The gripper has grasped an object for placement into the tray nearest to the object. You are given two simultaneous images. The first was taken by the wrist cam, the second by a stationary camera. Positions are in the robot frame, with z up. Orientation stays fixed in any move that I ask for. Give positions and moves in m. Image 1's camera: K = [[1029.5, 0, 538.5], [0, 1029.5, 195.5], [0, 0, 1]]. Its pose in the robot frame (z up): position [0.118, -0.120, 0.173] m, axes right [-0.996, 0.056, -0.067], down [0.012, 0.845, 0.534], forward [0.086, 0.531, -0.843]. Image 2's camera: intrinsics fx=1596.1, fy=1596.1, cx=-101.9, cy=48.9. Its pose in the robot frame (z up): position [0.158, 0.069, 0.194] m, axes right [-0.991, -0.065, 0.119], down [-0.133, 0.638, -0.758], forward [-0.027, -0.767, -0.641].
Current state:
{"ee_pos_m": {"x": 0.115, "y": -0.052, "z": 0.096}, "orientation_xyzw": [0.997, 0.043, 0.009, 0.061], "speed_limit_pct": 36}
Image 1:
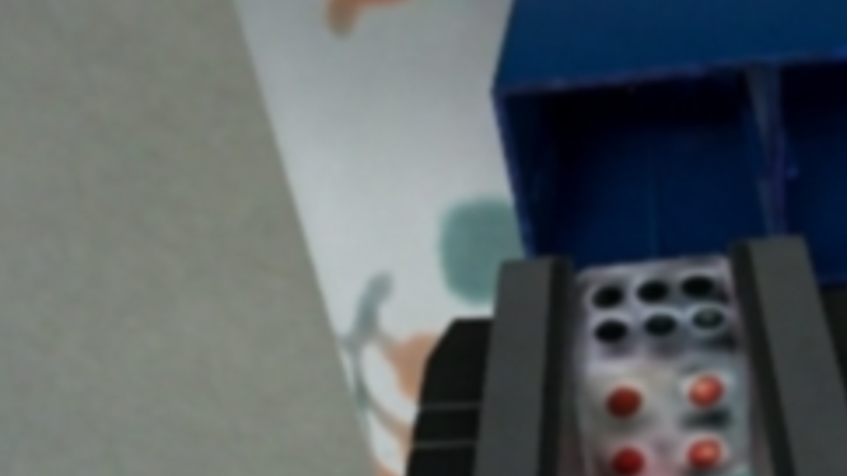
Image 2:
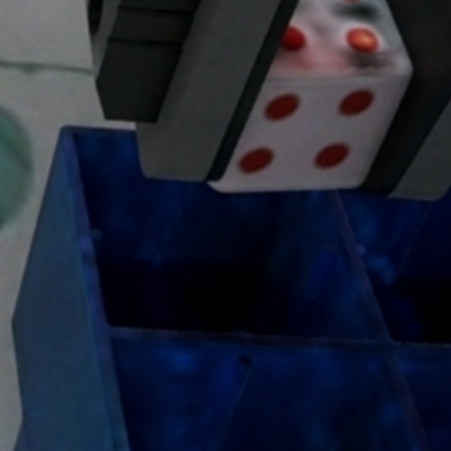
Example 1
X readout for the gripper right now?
0.115 m

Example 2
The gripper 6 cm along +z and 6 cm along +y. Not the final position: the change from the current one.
{"x": 0.000, "y": 0.060, "z": 0.060}
